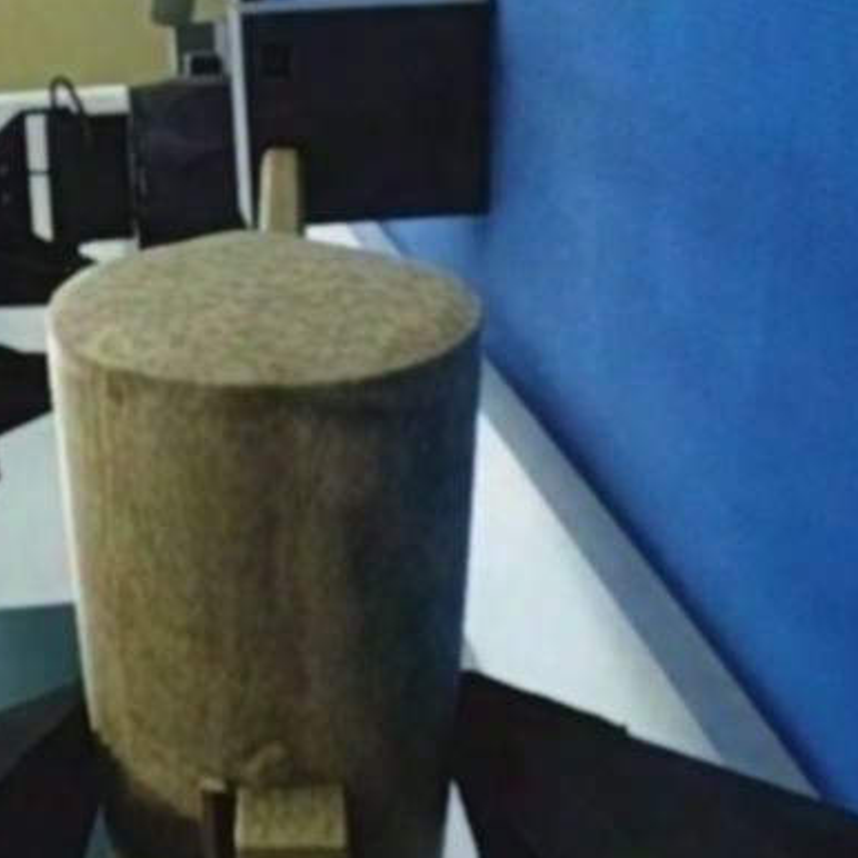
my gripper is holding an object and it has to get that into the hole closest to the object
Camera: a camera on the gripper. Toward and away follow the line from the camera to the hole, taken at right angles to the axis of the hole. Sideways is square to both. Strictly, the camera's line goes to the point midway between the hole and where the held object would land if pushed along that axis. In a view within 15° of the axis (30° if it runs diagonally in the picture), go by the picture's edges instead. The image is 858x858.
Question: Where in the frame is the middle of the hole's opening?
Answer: (283, 169)
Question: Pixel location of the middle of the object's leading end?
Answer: (284, 173)
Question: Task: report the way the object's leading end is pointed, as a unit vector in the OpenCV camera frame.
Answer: [0.02, -0.48, 0.88]
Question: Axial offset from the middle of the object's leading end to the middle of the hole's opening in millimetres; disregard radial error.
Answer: Unclear from this far: roughly 0 to 34 mm. A closer look would help.
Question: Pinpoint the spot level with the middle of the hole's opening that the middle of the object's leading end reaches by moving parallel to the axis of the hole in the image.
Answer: (284, 171)
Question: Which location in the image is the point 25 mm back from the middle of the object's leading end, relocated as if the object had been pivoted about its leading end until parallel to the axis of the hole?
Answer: (296, 192)
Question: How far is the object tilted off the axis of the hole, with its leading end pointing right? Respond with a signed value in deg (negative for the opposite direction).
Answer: 7.2
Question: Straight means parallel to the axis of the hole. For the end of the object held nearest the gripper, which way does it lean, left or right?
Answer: left
